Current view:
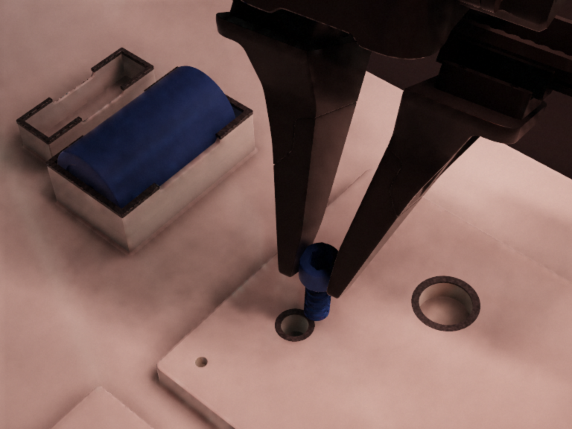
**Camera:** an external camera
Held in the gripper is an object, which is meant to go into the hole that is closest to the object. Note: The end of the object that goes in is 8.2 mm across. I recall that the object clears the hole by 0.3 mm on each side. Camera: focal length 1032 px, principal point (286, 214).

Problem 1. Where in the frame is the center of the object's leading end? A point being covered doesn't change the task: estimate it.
(316, 310)
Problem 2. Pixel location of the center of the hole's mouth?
(294, 324)
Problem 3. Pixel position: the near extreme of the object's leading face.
(316, 321)
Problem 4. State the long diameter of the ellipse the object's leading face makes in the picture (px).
26
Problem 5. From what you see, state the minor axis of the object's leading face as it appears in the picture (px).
22
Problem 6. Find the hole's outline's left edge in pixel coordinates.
(280, 325)
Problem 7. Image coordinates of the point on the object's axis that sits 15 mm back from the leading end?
(318, 283)
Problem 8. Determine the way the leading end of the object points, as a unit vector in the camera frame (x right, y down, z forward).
[-0.02, 0.62, 0.79]
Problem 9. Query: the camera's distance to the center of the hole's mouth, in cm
32.9 cm
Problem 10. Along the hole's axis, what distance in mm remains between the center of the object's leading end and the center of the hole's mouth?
4.0 mm
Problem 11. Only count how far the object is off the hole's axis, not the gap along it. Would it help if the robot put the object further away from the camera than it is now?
No
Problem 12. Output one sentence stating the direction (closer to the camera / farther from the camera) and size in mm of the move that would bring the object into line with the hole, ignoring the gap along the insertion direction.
Move it 2.6 mm closer to the camera.
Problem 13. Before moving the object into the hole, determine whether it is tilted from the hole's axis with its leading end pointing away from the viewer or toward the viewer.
Away
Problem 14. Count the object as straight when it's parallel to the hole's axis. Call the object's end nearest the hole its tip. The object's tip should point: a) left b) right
b
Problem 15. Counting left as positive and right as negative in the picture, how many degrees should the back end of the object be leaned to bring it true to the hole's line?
3°
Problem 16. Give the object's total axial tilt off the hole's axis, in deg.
4
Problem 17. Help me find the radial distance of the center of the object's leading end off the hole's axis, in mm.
7.4
